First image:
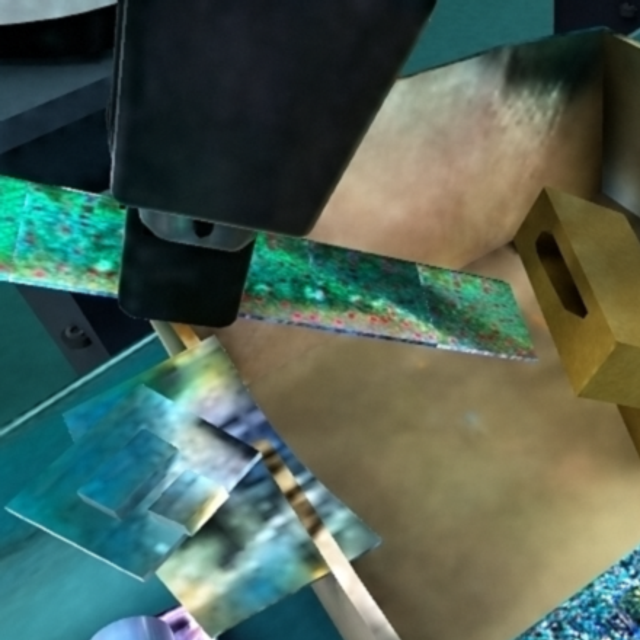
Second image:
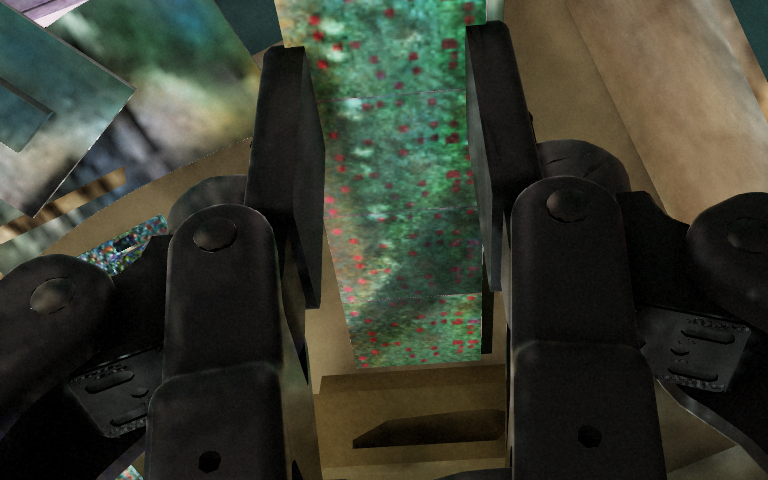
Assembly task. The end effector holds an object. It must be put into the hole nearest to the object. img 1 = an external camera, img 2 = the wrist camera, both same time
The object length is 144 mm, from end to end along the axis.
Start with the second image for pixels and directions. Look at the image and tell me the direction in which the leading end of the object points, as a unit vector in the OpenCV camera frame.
[0.09, 0.64, 0.76]
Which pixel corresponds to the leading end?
(424, 357)
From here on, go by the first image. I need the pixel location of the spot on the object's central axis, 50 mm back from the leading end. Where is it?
(339, 288)
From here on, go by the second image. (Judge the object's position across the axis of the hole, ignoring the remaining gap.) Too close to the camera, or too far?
Too far.
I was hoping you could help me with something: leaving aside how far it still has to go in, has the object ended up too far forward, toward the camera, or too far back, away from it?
back
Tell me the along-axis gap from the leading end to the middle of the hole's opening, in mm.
3 mm
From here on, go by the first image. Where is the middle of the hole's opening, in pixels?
(559, 276)
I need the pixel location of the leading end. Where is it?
(519, 321)
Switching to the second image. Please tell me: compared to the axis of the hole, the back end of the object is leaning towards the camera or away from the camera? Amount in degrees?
away, 3 degrees
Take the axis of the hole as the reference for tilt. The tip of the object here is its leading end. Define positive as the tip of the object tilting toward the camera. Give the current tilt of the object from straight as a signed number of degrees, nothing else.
3
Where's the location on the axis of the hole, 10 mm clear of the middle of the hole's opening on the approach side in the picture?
(428, 410)
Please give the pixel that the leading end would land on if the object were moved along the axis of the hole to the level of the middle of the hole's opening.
(424, 363)
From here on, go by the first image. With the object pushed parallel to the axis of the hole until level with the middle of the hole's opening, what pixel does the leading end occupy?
(528, 323)
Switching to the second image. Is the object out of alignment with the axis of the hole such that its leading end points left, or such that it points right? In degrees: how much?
0 degrees
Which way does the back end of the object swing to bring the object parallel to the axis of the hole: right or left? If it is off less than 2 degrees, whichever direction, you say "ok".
ok
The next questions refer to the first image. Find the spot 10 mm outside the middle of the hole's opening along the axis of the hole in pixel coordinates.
(527, 267)
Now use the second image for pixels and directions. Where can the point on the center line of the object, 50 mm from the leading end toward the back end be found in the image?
(411, 226)
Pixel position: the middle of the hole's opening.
(430, 428)
